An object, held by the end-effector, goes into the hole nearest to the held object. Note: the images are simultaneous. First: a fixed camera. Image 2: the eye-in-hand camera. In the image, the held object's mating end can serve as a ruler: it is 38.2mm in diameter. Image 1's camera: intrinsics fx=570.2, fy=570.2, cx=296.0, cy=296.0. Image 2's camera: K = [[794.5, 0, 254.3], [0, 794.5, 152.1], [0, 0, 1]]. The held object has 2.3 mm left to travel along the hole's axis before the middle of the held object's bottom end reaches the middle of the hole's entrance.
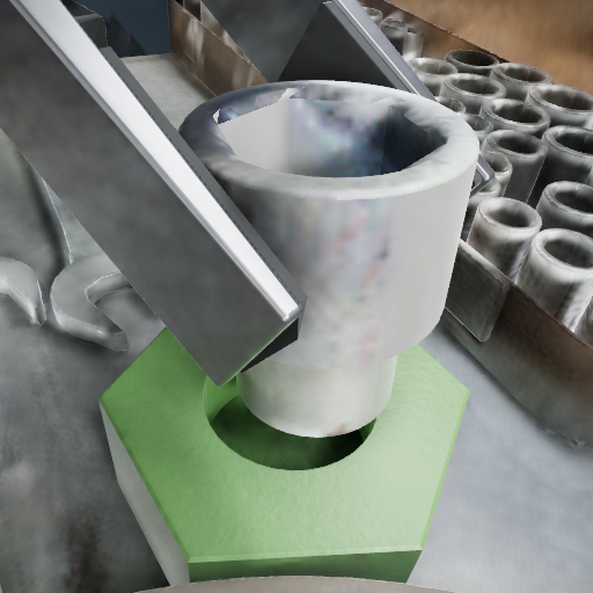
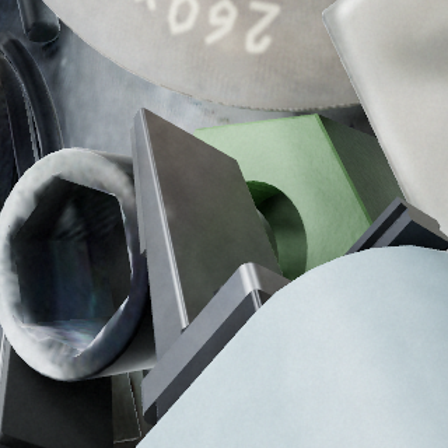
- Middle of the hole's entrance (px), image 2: (245, 252)
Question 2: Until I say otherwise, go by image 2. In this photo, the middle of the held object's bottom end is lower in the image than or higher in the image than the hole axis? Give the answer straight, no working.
Lower
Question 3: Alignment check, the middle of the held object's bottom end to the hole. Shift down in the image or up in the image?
Up
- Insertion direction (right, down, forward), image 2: [0.59, 0.18, 0.79]
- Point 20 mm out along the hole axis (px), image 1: (297, 335)
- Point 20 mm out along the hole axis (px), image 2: (202, 247)
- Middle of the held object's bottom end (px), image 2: (225, 261)
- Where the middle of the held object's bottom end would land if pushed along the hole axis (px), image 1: (313, 383)
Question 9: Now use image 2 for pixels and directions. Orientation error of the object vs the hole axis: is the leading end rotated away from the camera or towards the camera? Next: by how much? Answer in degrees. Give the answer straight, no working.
Away, 3 degrees
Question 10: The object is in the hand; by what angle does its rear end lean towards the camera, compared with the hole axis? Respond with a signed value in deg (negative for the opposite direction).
3
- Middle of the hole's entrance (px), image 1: (291, 392)
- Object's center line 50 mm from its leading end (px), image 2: (106, 262)
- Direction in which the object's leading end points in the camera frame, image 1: [-0.02, 0.79, 0.61]
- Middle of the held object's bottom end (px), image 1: (314, 377)
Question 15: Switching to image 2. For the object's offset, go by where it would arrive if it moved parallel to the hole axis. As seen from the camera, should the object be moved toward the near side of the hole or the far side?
near
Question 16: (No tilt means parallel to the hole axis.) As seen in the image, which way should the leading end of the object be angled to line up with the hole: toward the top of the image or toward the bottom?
bottom
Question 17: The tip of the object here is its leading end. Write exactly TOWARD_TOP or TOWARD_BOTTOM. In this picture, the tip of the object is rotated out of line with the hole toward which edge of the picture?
TOWARD_TOP
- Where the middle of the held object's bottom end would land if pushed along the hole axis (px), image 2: (230, 262)
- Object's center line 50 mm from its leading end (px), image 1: (324, 195)
